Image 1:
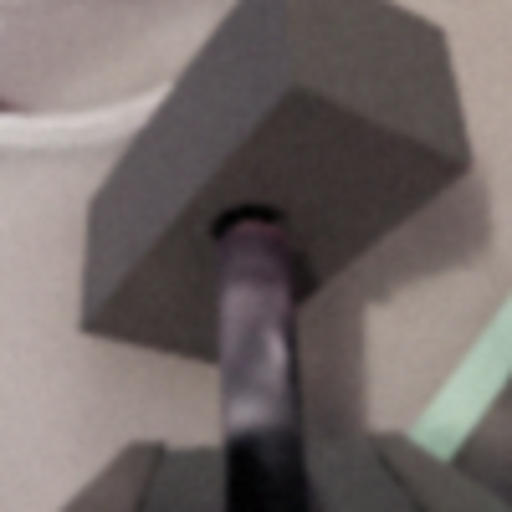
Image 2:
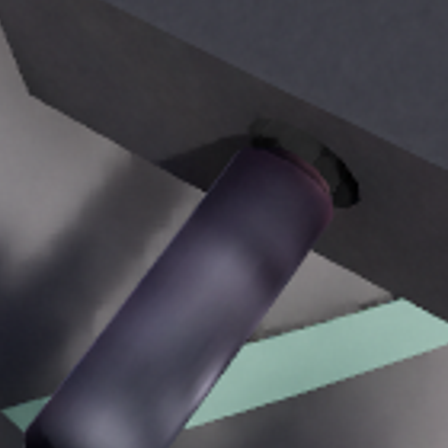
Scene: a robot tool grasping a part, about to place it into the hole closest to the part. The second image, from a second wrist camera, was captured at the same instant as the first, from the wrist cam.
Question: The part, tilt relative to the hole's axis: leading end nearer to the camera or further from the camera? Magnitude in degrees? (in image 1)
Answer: Further, 1°
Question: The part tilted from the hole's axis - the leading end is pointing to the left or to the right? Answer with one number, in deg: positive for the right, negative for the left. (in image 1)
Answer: -1
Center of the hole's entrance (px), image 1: (252, 230)
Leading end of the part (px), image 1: (253, 237)
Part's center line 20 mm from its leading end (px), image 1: (258, 351)
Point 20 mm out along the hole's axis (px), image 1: (256, 344)
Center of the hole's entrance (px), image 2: (303, 163)
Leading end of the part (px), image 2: (295, 172)
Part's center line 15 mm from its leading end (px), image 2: (205, 294)
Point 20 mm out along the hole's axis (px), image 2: (178, 324)
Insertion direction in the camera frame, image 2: [0.61, -0.65, 0.46]
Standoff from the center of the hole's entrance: 1.2 mm
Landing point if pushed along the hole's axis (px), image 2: (302, 163)
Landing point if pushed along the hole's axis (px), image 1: (253, 231)
